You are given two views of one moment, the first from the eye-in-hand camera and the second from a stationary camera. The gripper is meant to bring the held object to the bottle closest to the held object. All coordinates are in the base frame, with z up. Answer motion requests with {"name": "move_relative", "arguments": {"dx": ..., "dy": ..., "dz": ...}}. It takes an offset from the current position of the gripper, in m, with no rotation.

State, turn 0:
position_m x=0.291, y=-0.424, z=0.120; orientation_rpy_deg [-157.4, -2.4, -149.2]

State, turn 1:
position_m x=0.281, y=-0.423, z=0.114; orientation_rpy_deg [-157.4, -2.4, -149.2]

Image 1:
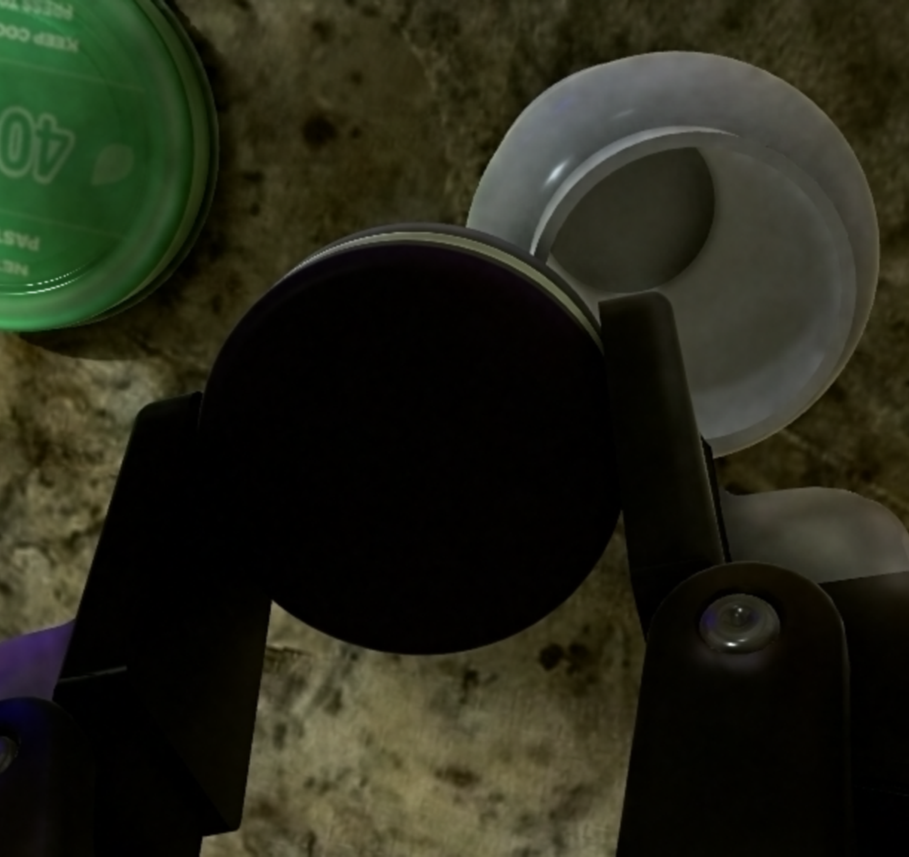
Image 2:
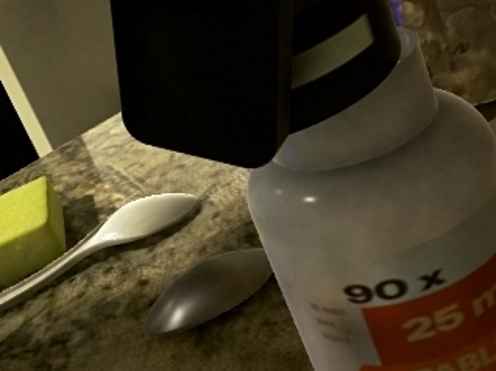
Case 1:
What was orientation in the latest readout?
[-157.4, -2.4, -149.2]

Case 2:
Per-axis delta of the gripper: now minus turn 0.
x=-0.010, y=0.001, z=-0.006
